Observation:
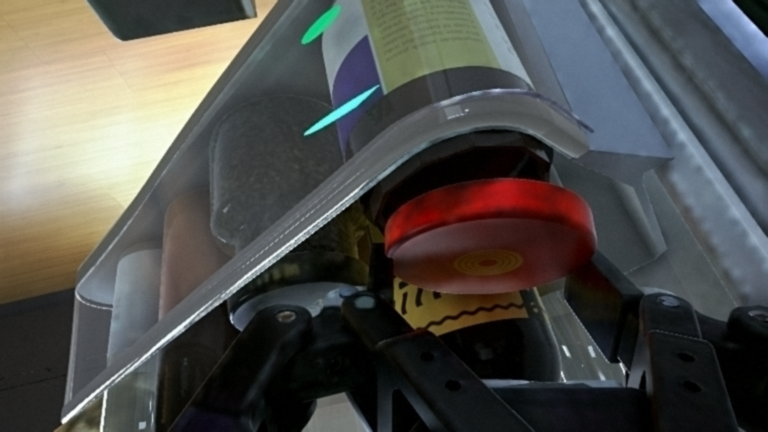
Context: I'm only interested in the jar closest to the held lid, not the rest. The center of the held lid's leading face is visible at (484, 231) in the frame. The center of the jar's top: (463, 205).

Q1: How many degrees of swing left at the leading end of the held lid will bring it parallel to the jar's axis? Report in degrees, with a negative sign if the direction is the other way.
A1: +12.5
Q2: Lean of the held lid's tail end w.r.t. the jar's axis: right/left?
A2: left
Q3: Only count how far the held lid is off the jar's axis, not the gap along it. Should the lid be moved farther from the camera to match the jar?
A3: No
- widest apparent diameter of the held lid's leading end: 207 px
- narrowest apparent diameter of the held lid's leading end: 89 px
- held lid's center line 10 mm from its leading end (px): (487, 260)
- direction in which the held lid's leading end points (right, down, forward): [0.01, -0.88, 0.47]
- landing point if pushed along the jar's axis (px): (477, 211)
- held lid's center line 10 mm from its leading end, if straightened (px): (494, 258)
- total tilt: 12.5°
